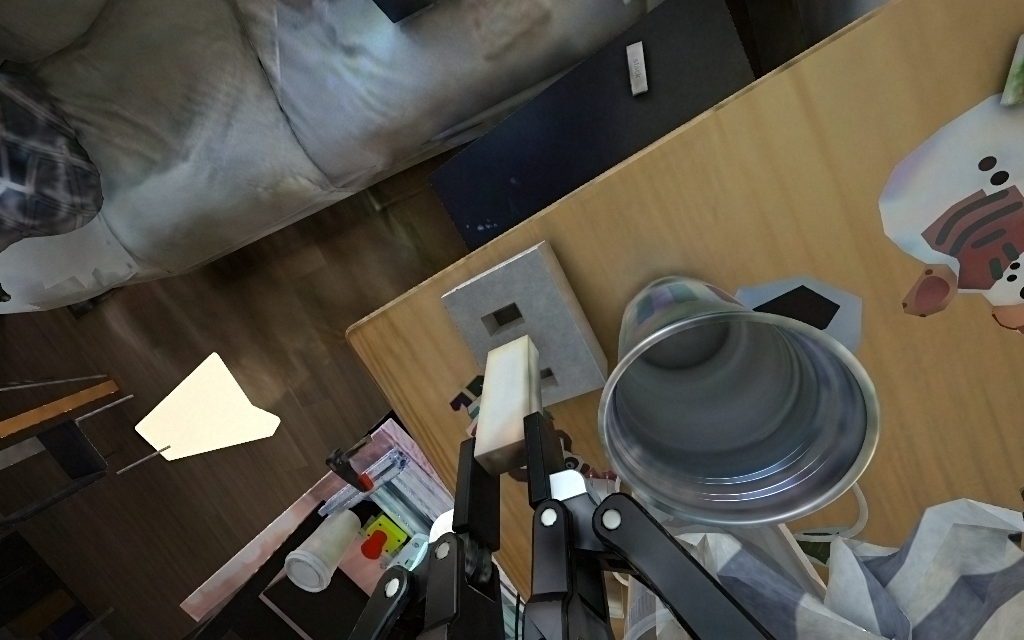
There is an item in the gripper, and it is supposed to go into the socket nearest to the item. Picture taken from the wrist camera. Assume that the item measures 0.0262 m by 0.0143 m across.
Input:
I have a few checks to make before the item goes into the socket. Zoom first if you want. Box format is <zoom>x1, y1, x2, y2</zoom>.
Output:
<zoom>370, 210, 620, 460</zoom>
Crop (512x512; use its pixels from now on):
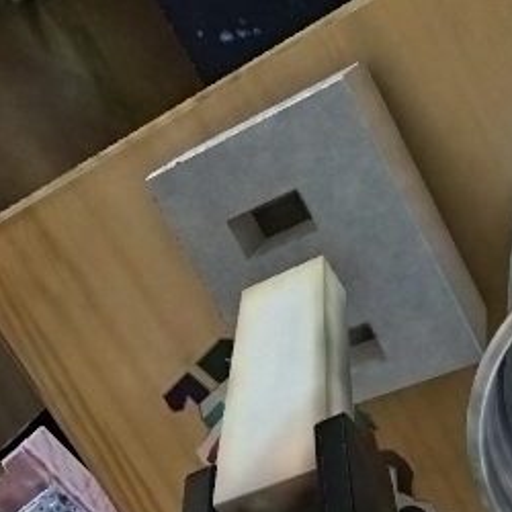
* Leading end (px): (293, 290)
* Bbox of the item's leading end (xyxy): [241, 253, 346, 326]
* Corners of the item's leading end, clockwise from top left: (241, 290), (323, 253), (346, 291), (266, 326)
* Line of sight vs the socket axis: 25°
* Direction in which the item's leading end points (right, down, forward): [0.03, -0.49, 0.87]
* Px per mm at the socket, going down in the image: 2.9
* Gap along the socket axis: 30 mm
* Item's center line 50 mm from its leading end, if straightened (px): (240, 382)
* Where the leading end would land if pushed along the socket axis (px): (315, 253)

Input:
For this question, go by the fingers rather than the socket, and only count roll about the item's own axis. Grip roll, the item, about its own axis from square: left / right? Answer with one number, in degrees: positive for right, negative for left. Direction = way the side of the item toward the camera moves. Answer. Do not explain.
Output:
1

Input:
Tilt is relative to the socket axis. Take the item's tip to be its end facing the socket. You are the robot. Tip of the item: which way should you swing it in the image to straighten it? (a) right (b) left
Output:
a

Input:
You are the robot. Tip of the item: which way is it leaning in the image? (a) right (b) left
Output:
b

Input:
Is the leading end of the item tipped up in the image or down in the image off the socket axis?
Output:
Up

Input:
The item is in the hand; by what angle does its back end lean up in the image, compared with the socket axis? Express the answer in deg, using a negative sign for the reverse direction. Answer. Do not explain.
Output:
-10

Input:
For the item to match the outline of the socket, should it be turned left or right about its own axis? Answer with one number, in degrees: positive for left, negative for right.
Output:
2

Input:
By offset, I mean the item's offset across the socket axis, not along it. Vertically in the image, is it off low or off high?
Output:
Low

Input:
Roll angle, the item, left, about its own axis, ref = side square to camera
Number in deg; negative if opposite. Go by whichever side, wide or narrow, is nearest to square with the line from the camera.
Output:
30
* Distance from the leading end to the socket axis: 17 mm
